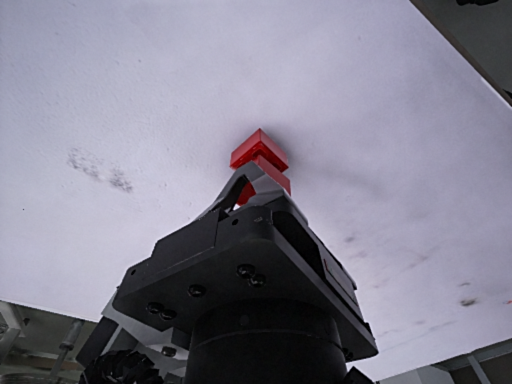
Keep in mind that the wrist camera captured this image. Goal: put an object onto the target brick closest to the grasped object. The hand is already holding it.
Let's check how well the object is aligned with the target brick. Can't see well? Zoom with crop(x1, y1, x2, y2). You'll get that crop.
crop(220, 120, 320, 220)
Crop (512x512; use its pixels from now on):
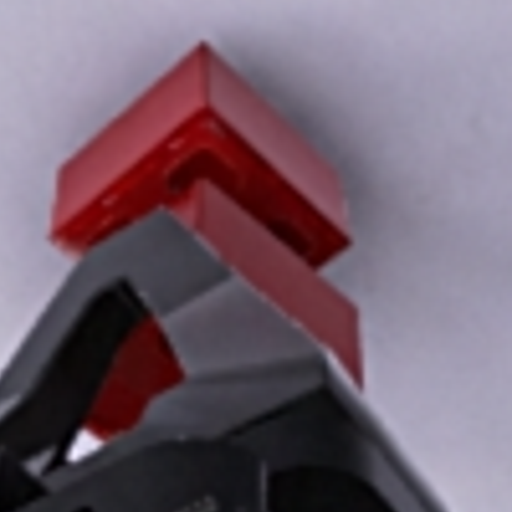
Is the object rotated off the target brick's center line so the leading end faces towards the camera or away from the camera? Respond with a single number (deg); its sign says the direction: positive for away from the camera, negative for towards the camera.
-3
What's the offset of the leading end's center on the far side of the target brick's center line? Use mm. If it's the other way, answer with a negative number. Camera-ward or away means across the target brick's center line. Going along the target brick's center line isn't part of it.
6.7
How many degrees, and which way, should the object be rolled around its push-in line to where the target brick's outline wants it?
3° clockwise.
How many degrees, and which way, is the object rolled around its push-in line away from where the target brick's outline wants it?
3° counterclockwise.
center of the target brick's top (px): (201, 248)
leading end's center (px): (205, 306)
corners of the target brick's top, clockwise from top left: (57, 246), (205, 120), (343, 251), (196, 360)
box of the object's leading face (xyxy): [51, 175, 361, 418]
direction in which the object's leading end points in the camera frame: [0.06, -0.66, 0.74]
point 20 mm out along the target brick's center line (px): (203, 335)
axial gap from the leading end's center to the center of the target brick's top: 4.6 mm
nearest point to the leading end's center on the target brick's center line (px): (201, 267)
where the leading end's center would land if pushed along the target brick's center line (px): (205, 287)
